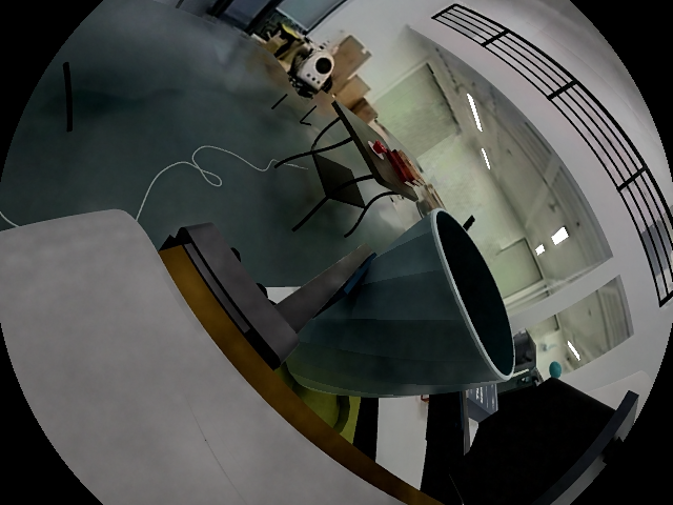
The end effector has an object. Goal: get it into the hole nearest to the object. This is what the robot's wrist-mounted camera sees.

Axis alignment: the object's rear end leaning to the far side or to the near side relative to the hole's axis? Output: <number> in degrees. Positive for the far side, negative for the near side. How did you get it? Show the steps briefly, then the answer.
Leading end at [318, 354]
50 mm back along its center line: [364, 339]
If it were straight, that would be at [370, 339]
The difference has a component of 5.0 px to the near side
At about 0.96 px/mm, that's 5.0 / 0.96 = 5.2 mm
Its rear end leans asin(5.2 / 50) = 6° that way, so its leading end points to the far side
Answer: -6
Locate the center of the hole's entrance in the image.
[322, 404]
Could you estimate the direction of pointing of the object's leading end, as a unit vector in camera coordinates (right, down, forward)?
[-0.63, 0.48, 0.61]
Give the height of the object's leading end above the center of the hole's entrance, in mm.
13.9
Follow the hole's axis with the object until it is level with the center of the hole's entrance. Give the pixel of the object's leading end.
[306, 356]
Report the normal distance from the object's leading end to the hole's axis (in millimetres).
42.0
